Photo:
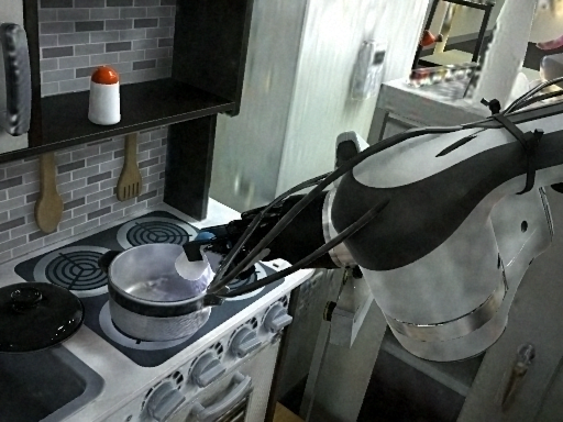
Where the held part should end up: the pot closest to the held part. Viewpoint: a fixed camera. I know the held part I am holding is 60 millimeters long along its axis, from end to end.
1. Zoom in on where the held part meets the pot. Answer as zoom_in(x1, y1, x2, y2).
zoom_in(20, 90, 290, 360)
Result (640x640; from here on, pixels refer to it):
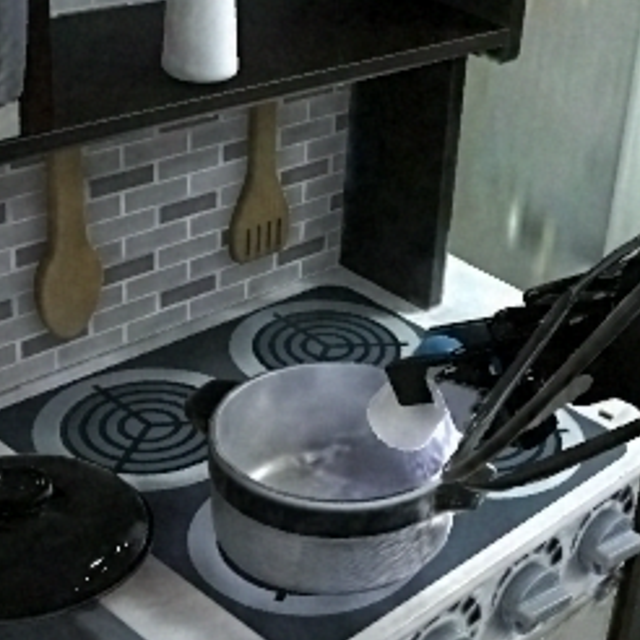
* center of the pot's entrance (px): [340, 426]
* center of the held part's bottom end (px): [398, 423]
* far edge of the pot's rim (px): [347, 364]
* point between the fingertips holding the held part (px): [414, 366]
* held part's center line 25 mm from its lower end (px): [420, 393]
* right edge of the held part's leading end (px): [428, 433]
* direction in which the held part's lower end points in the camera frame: [-0.52, 0.63, 0.57]
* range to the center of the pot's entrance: 67.3 cm
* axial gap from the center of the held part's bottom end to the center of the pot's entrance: 8 mm
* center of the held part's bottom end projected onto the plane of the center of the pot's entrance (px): [396, 438]
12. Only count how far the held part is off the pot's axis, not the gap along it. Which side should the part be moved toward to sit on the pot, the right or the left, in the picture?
left
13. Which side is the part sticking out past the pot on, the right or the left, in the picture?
right
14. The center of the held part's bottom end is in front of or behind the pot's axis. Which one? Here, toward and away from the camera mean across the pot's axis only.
in front
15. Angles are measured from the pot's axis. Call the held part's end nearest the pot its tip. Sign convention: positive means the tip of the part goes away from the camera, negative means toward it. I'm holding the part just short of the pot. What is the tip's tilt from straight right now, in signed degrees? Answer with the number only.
16
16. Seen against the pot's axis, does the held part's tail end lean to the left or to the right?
right
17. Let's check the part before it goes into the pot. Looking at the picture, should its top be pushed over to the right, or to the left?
Left
